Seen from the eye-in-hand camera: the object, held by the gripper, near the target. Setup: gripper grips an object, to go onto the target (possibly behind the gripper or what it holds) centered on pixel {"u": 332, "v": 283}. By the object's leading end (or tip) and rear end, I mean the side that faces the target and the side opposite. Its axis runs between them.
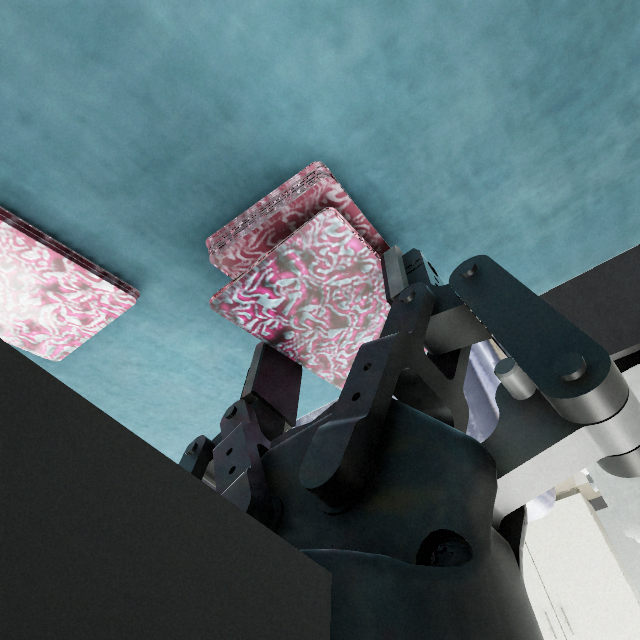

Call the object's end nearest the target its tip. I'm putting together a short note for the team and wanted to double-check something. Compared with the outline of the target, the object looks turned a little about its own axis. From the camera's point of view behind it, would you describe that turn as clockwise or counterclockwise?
Counterclockwise
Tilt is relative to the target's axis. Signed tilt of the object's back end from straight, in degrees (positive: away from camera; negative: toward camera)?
-3°
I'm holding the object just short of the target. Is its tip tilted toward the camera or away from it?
Away from the camera.
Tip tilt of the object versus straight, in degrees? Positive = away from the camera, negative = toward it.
+3°
